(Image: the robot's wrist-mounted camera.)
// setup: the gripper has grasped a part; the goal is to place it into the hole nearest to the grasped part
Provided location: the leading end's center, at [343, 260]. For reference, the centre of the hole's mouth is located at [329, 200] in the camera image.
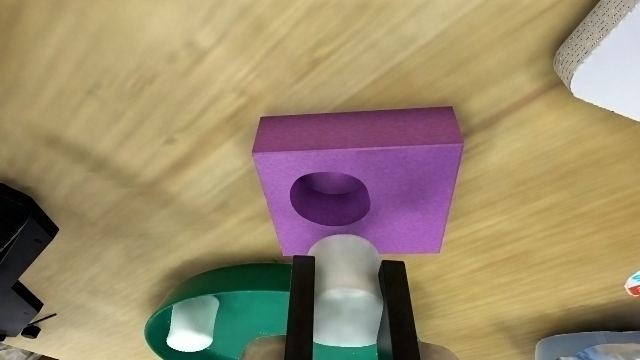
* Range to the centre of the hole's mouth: 14.3 cm
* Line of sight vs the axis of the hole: 49°
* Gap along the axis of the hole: 15.5 mm
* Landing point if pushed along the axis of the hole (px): [343, 227]
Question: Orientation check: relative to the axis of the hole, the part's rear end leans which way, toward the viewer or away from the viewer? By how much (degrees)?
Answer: Toward, 15°
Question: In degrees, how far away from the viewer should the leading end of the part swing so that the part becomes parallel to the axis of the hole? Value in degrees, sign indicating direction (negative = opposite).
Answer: -15
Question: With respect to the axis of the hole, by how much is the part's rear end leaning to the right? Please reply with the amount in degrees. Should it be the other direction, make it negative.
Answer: 1
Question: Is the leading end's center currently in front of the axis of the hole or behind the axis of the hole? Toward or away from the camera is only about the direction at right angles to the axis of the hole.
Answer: Behind
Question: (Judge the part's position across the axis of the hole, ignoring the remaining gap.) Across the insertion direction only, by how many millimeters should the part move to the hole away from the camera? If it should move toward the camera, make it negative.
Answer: -16.5 mm
